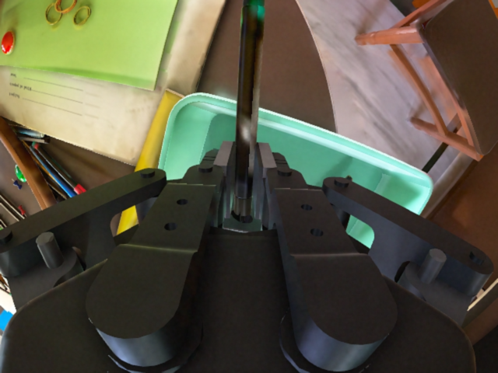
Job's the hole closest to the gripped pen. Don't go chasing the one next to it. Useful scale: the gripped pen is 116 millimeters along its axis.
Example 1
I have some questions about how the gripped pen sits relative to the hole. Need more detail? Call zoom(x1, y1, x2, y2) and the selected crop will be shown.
zoom(210, 150, 320, 260)
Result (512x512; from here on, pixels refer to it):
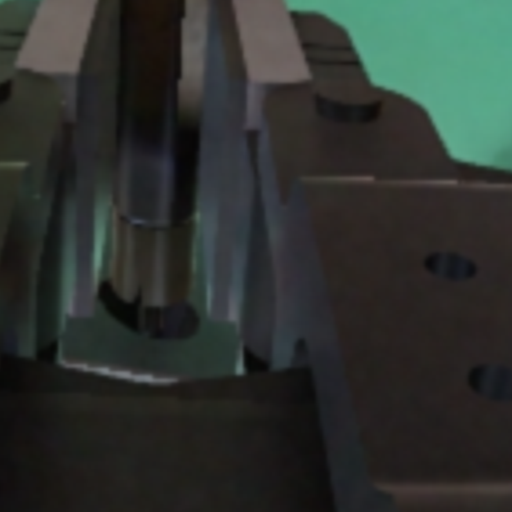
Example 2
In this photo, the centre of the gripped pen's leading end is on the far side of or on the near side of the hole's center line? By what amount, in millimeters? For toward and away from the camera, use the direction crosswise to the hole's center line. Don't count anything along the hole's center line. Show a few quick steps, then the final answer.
Leading end at (149, 334), hole at (148, 307)
Gap along the axis ≈ 0.8 mm
Pushed straight in, it lands at (147, 339)
Its miss has a component of 29.8 px to the near side
Scale that way ≈ 4.35 px/mm
Offset = 29.8 / 4.35 = 6.9 mm
Answer: near side, 6.9 mm
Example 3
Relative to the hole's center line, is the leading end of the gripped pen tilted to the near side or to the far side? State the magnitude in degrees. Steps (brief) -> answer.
If it were straight, the gripped pen would be seen about 57° from end-on
It's seen about 53° from end-on
Its rear end leans 57 - 53 = 4° to the near side, so its leading end points to the far side
Answer: far side, 4°
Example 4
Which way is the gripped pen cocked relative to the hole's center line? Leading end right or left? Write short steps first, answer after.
Leading end at (149, 334)
30 mm back along its center line: (161, 109)
If it were straight, that would be at (235, 118)
The difference has a component of 72.0 px left
At about 9.31 px/mm, that's 72.0 / 9.31 = 7.7 mm
Its rear end leans asin(7.7 / 30) = 15° that way, so its leading end points right
Answer: right
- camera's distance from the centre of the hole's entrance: 14.4 cm
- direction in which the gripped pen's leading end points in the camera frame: [-0.05, 0.88, 0.47]
